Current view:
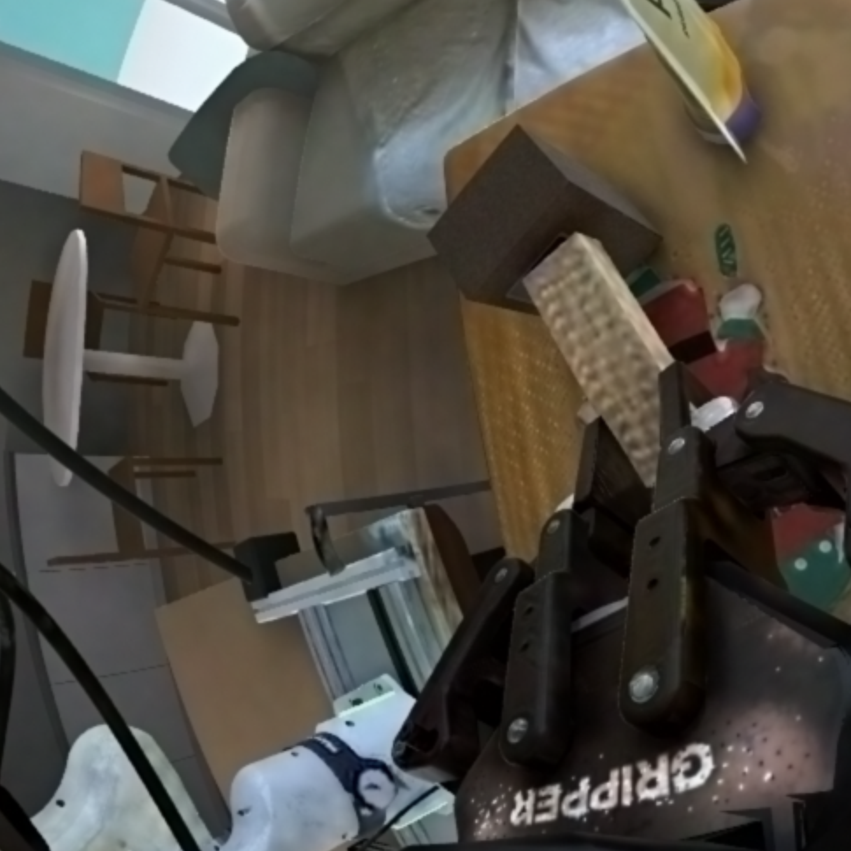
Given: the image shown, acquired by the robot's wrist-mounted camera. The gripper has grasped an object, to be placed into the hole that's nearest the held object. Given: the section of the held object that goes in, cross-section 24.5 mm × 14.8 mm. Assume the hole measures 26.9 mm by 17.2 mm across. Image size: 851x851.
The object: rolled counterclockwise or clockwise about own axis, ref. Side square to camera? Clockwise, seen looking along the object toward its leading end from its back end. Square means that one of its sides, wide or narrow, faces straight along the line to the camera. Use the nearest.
Counterclockwise
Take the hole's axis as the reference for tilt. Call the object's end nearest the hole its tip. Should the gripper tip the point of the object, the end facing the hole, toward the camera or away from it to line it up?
Away from it
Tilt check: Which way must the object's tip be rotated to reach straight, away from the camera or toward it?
The tip must be rotated 6° away from the camera.
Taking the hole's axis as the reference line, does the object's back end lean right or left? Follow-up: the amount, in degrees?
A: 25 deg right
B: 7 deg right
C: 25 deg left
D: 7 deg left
D
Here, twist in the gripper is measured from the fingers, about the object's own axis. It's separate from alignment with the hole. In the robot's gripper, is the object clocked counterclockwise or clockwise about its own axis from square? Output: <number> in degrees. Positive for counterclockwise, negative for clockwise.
2
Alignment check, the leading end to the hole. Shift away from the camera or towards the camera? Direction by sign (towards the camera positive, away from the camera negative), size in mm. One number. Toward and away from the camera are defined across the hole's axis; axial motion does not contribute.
-12.1
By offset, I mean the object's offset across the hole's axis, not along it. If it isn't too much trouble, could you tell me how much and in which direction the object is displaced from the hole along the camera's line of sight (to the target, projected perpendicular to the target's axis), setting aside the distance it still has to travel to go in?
12.1 mm toward the camera
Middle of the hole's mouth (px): [548, 270]
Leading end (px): [559, 259]
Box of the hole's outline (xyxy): [508, 235, 586, 302]
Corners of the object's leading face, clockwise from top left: [520, 280], [575, 230], [599, 239], [546, 285]
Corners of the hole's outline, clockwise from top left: [559, 235], [586, 247], [537, 302], [508, 294]
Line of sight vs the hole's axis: 58 deg
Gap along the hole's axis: 7.1 mm
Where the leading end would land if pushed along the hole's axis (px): [548, 244]
